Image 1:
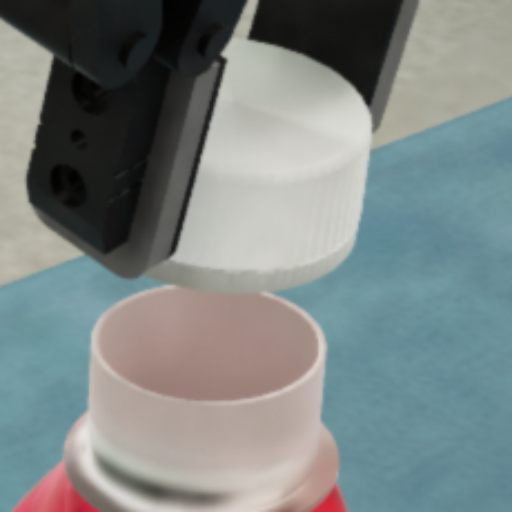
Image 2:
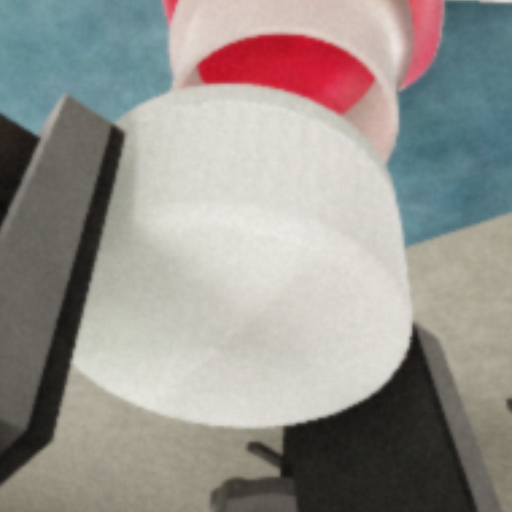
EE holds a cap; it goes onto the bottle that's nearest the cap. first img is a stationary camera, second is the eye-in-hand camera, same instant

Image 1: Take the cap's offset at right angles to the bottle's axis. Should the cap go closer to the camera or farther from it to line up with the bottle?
Closer
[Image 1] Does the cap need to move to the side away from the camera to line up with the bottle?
No
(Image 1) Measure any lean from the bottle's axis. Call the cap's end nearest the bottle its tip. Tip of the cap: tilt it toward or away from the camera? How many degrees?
Toward, 2°
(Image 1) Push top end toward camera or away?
away
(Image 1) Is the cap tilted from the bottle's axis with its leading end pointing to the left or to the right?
Left
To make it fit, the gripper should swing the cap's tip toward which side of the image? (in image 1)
Right
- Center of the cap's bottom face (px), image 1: (215, 216)
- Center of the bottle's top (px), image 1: (208, 340)
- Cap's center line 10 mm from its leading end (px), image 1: (223, 158)
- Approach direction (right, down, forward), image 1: [-0.03, 0.85, 0.52]
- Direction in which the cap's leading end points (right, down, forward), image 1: [-0.10, 0.83, 0.55]
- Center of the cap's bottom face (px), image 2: (232, 223)
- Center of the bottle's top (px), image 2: (277, 134)
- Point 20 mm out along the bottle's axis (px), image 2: (265, 236)
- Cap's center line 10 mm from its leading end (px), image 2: (225, 282)
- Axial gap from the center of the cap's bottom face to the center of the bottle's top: 18.6 mm
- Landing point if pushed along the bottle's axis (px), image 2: (247, 131)
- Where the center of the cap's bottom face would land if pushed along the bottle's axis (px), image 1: (210, 325)
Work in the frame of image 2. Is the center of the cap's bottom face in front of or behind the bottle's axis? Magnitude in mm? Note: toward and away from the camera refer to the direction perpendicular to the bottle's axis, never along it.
0.1 mm in front
